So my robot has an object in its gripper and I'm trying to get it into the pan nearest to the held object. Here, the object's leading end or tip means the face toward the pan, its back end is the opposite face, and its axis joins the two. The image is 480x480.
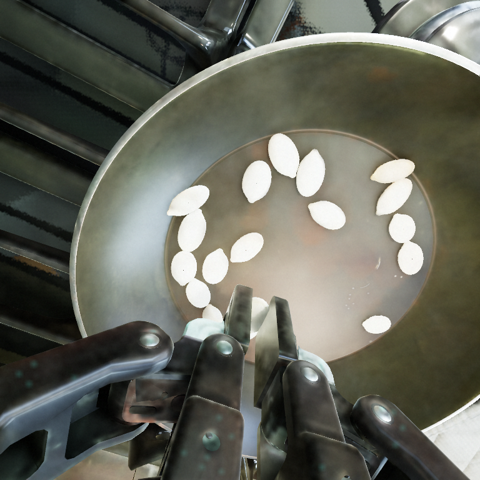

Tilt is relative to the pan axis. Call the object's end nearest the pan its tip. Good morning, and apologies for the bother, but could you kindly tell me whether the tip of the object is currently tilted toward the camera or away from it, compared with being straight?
Toward
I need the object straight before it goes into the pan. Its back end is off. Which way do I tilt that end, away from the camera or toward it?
Toward the camera.
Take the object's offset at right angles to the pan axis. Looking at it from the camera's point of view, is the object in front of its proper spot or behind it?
front
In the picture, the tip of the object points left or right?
right
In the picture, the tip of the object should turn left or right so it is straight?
left
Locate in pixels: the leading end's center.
[253, 313]
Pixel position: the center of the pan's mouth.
[316, 313]
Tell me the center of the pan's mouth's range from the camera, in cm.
13.9 cm
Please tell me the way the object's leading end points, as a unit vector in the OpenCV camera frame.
[0.15, -0.55, 0.82]
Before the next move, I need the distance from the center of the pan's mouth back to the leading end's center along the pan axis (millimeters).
2.8 mm
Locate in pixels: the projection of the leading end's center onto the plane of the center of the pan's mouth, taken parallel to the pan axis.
[252, 309]
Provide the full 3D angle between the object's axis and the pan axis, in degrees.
13 degrees
